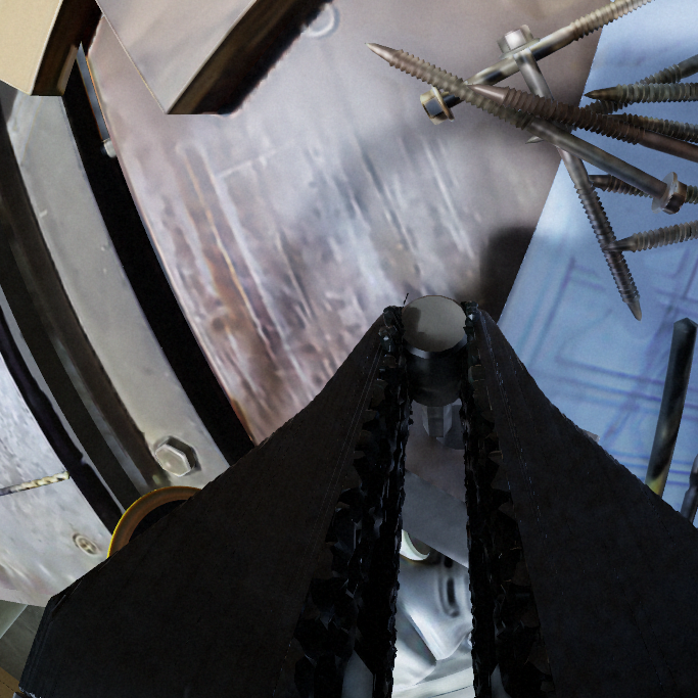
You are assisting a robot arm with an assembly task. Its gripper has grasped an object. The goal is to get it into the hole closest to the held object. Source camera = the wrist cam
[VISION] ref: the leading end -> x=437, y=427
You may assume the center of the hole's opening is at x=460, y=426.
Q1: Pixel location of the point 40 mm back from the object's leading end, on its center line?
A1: x=434, y=344

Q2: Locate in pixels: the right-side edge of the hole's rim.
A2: x=489, y=426

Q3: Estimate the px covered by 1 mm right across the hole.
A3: 4.2

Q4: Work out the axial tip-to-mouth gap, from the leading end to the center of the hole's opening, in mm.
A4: 2.7 mm

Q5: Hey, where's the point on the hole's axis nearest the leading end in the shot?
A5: x=461, y=420

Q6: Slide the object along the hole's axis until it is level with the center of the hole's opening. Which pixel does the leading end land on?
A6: x=437, y=433

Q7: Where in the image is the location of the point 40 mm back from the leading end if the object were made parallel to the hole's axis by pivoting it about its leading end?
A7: x=436, y=307

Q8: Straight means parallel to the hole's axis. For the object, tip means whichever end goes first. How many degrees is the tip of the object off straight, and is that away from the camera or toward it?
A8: 12°, away from the camera

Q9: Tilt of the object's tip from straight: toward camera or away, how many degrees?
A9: Away, 12°

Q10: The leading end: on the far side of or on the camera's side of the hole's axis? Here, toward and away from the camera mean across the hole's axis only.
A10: camera's side

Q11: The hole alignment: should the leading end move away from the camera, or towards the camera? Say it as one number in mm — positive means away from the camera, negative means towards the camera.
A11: 2.1
